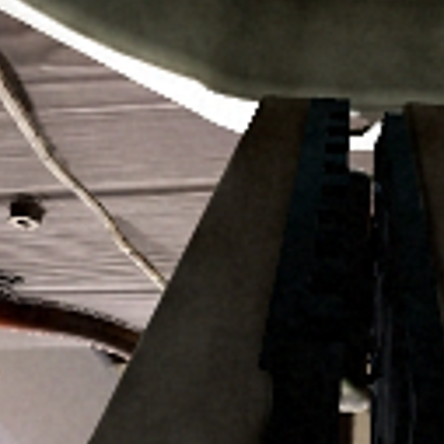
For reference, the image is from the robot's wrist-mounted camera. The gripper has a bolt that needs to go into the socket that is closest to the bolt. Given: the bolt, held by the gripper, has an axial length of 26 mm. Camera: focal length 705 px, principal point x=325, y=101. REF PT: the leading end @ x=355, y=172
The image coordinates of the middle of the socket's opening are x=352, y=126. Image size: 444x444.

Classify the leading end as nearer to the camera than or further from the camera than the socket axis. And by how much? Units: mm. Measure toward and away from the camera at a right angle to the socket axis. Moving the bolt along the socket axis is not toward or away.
further, 3.0 mm

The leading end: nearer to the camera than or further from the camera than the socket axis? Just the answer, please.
further

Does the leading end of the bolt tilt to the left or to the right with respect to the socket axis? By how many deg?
right, 1°

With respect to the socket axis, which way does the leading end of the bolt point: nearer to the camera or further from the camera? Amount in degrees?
nearer, 2°

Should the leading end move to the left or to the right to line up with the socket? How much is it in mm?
left, 0.5 mm

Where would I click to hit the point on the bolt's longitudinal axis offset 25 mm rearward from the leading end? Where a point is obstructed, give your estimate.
x=346, y=395

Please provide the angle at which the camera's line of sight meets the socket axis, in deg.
58°

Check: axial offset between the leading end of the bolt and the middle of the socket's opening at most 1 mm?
no

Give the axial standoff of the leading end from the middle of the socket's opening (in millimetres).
4.7 mm

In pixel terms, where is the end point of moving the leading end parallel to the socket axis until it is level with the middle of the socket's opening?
x=356, y=139

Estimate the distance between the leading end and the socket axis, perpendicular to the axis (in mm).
3.0 mm
